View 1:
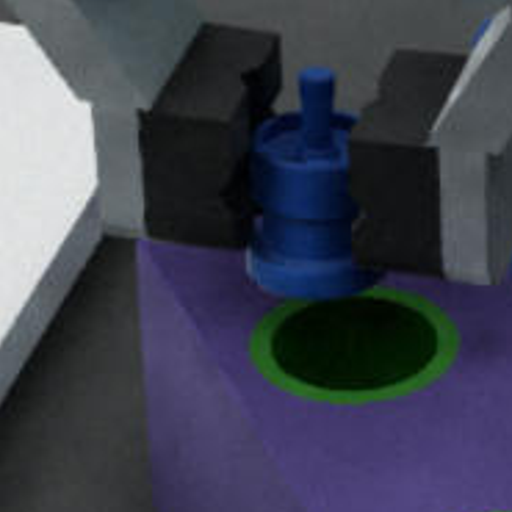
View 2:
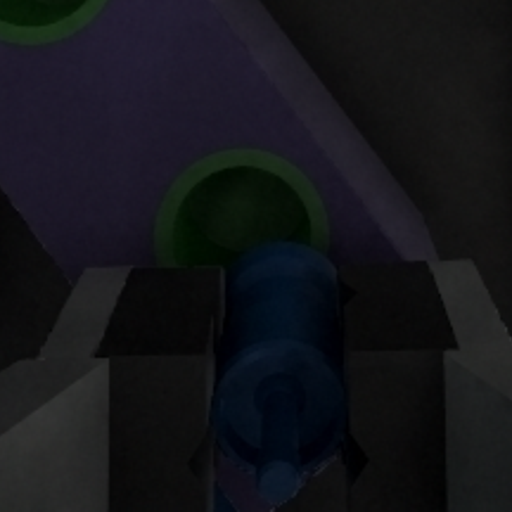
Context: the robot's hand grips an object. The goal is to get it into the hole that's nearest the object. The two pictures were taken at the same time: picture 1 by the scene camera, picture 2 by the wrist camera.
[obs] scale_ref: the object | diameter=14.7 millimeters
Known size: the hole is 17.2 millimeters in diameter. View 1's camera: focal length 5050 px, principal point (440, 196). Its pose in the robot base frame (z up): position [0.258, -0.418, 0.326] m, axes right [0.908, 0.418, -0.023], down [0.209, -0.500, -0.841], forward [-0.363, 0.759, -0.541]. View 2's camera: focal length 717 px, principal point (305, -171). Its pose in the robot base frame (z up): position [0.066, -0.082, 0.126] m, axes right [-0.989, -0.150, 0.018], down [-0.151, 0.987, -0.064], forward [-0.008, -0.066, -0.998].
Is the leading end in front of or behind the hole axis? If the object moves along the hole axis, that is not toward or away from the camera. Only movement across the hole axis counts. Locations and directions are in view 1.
behind
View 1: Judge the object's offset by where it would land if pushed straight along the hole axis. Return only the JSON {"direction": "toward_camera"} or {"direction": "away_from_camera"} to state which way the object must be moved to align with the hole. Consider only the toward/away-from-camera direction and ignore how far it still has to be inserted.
{"direction": "toward_camera"}
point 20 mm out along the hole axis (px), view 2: (226, 343)
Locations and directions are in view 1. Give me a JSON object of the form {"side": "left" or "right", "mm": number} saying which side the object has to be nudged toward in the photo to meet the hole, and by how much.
{"side": "right", "mm": 3}
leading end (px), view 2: (281, 300)
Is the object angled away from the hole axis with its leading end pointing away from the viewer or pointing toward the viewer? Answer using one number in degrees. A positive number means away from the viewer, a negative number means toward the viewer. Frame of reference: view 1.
-5
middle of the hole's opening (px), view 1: (354, 343)
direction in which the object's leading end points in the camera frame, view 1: [0.00, 0.89, 0.46]
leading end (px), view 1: (318, 268)
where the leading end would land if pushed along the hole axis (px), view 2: (282, 274)
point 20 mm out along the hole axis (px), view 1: (347, 178)
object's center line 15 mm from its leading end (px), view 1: (317, 138)
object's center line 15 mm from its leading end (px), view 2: (279, 410)
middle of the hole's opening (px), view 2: (241, 237)
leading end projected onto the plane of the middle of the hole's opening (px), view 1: (320, 313)
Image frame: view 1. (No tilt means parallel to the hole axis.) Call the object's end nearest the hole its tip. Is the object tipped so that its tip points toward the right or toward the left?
Its tip points toward the left.
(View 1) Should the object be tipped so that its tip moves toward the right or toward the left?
Its tip should move toward the right.
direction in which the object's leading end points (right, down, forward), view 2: [-0.02, -0.03, 1.00]
